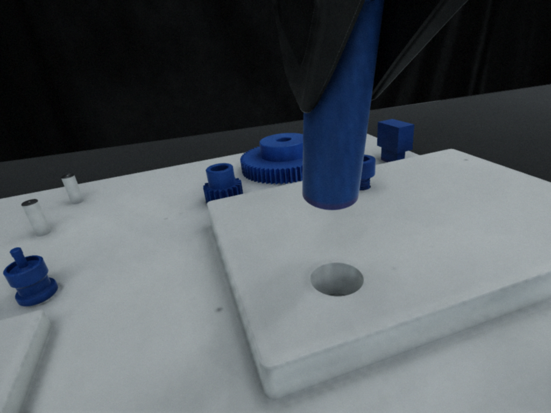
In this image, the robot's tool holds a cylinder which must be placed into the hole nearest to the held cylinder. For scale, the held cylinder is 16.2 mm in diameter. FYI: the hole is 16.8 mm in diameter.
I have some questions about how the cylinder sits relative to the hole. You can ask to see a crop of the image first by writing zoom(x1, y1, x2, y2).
zoom(190, 40, 530, 380)
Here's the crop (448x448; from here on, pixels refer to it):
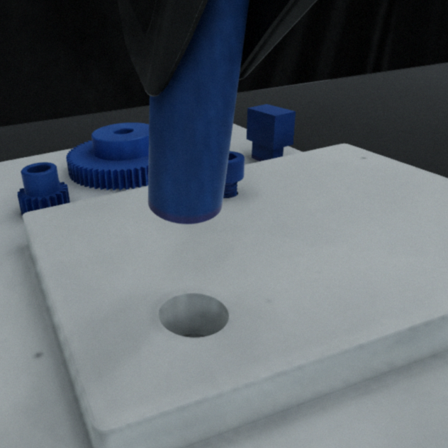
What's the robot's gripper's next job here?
Swing the cylinder's rear end 5° to the left and 9° away from the viewer, pivoting on its leading end. Shift the cylinder 1 mm to the right and 2 mm toward the viewer. Then guide it straight in.
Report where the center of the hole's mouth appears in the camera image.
[193, 313]
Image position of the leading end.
[184, 203]
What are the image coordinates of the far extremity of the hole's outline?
[192, 293]
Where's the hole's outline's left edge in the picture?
[158, 313]
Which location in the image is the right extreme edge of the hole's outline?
[228, 313]
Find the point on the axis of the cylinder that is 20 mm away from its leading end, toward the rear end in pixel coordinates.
[190, 119]
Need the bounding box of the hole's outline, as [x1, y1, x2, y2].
[158, 293, 228, 336]
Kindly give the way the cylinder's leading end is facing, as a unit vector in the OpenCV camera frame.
[0.03, 0.81, 0.59]
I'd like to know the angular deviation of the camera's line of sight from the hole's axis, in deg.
51
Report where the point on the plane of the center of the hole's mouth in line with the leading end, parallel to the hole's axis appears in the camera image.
[187, 309]
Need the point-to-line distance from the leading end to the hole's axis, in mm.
2
